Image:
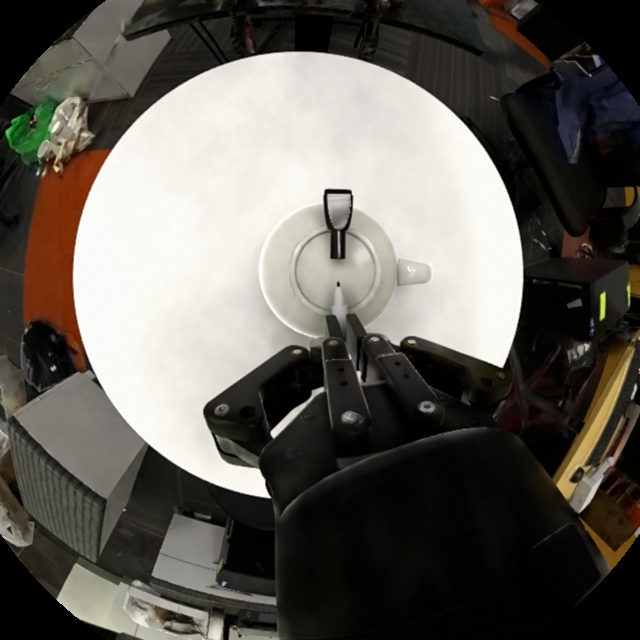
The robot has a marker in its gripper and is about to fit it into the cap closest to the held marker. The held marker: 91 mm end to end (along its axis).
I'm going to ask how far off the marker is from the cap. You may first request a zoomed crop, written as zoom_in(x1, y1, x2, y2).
zoom_in(270, 230, 370, 330)
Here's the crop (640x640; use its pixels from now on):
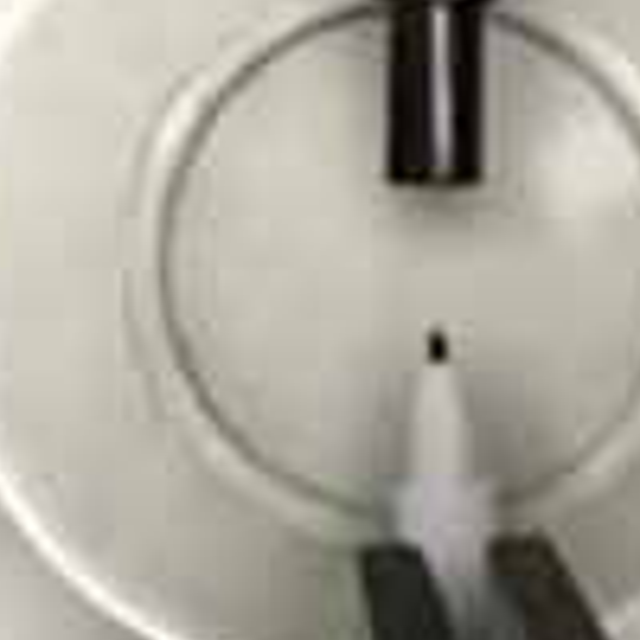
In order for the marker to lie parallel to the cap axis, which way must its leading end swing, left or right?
Right
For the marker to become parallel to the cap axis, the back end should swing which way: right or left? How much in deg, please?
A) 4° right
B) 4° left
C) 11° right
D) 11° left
B
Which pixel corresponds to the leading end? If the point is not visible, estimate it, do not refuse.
(435, 323)
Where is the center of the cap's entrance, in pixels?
(434, 187)
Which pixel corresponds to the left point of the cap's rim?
(397, 186)
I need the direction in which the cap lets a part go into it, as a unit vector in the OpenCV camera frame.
[0.00, -0.98, -0.20]
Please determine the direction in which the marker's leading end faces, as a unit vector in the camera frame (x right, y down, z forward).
[-0.06, -0.99, -0.14]
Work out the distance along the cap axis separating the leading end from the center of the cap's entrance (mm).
13.9 mm
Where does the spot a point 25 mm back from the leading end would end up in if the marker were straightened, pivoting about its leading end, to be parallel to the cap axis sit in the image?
(432, 567)
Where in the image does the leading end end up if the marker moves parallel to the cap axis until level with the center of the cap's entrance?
(437, 186)
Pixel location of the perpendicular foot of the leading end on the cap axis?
(433, 322)
